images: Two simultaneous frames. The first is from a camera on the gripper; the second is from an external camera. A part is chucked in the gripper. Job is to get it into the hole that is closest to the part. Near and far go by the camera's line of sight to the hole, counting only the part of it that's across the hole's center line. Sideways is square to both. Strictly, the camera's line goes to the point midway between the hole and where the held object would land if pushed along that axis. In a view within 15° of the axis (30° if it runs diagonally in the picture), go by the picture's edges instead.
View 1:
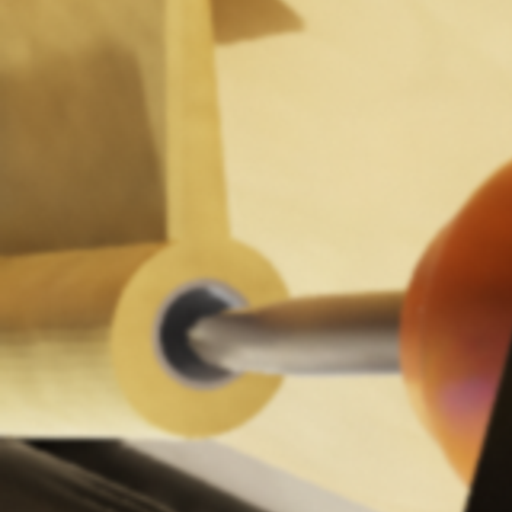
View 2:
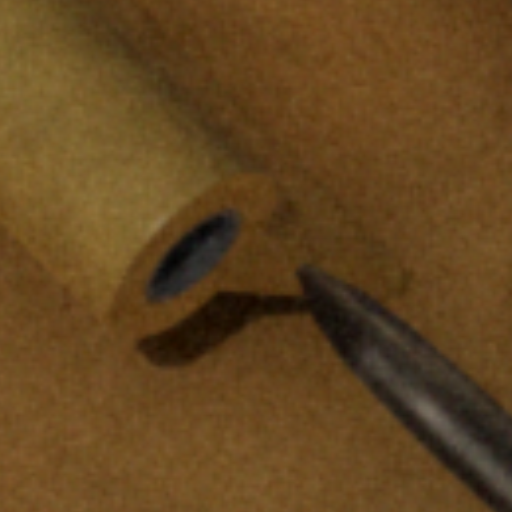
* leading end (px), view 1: (192, 337)
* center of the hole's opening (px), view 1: (206, 335)
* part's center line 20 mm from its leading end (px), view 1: (339, 335)
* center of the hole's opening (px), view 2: (192, 256)
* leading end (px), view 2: (301, 267)
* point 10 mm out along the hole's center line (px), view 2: (286, 348)
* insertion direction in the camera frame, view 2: [-0.66, -0.63, 0.41]
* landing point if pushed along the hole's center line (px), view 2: (236, 204)
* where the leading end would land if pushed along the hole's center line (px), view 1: (146, 338)
